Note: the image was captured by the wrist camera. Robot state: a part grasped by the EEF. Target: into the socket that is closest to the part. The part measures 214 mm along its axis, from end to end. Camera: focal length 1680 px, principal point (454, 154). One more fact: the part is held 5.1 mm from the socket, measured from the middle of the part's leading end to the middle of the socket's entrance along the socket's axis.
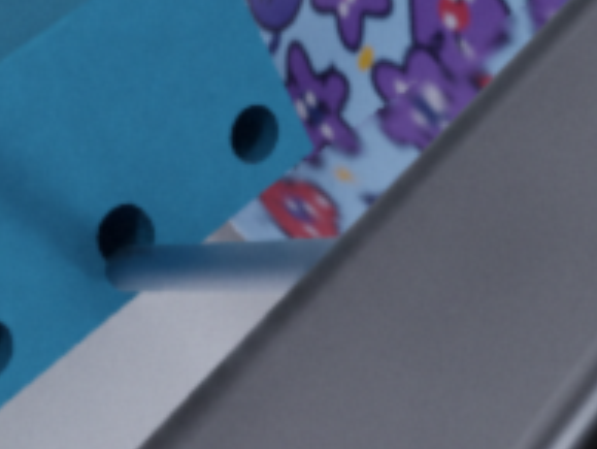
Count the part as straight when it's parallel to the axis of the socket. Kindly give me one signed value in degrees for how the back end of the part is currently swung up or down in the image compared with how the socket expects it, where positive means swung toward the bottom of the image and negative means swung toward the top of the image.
-8°

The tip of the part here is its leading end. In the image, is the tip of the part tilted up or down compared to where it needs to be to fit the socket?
down

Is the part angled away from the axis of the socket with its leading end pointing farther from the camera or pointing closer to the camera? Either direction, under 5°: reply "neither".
farther

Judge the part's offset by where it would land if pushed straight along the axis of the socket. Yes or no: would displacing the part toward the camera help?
No

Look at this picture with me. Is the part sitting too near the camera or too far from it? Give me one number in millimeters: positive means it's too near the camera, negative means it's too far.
+1.6 mm

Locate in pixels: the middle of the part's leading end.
(126, 269)

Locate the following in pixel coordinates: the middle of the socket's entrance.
(126, 236)

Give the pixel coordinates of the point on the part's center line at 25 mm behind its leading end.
(190, 262)

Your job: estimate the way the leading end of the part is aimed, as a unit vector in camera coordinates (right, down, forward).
[-0.48, 0.09, 0.88]

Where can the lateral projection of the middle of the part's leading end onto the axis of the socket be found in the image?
(147, 243)

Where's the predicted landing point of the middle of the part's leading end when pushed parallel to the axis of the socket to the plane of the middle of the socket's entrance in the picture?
(106, 261)
